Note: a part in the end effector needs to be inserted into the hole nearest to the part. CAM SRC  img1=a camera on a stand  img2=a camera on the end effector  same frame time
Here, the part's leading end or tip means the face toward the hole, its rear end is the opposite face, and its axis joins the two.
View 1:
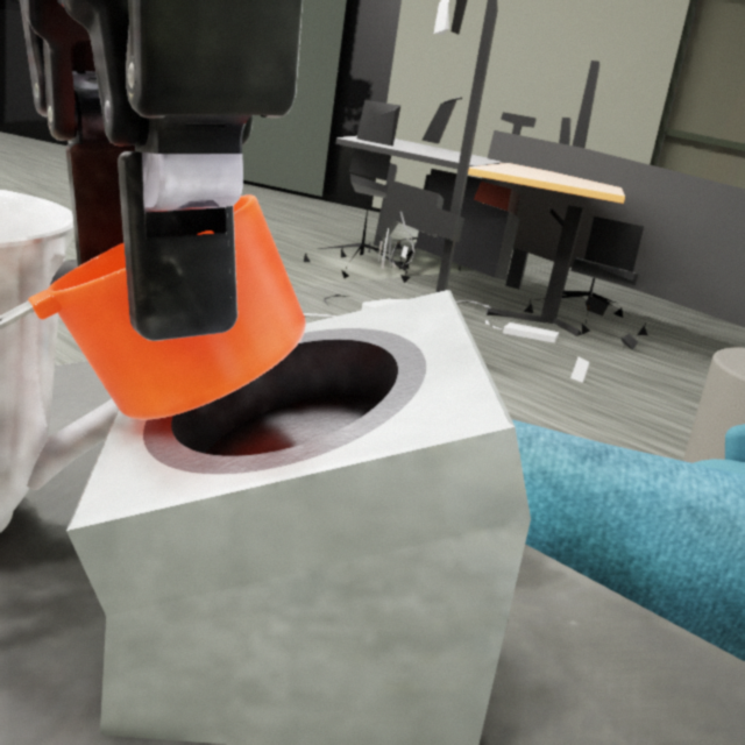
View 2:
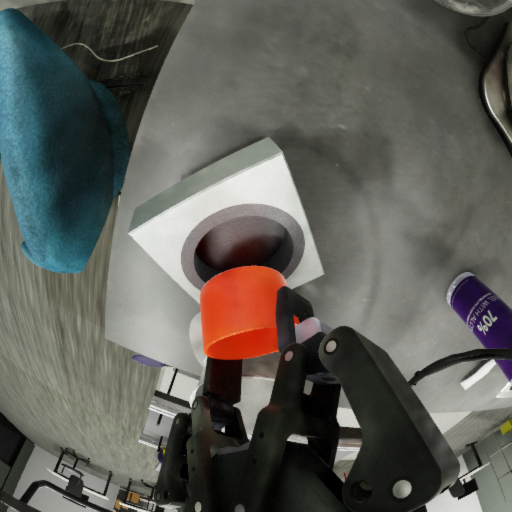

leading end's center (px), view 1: (217, 369)
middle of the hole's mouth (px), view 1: (284, 391)
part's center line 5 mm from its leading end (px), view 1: (208, 352)
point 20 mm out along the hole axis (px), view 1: (262, 316)
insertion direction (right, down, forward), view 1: [0.22, 0.88, 0.43]
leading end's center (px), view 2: (242, 288)
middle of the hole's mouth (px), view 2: (244, 258)
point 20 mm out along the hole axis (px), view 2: (252, 285)
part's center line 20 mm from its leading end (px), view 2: (249, 319)
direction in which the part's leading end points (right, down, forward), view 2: [-0.20, -0.79, 0.58]
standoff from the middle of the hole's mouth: 5 mm
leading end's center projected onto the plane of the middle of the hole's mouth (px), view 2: (240, 281)
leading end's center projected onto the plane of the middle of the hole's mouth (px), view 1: (223, 388)
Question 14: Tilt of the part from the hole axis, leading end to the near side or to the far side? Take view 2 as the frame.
near side
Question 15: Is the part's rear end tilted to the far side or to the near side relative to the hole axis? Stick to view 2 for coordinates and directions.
far side
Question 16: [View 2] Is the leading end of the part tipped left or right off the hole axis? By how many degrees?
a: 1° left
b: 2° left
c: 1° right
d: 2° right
d
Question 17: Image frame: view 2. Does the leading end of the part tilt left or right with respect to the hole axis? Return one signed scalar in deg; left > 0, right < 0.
-2
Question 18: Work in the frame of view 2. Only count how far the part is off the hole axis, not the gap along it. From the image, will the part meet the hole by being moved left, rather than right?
No
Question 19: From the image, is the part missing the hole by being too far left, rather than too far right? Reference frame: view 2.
Yes
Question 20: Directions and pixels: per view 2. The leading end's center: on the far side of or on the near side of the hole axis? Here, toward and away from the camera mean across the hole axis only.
far side
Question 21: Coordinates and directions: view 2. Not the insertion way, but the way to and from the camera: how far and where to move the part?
18 mm closer to the camera
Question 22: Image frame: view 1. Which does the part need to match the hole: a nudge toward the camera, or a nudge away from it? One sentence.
It needs a nudge toward the camera.
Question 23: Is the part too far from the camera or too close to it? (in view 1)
Too far from the camera, by 13 mm.
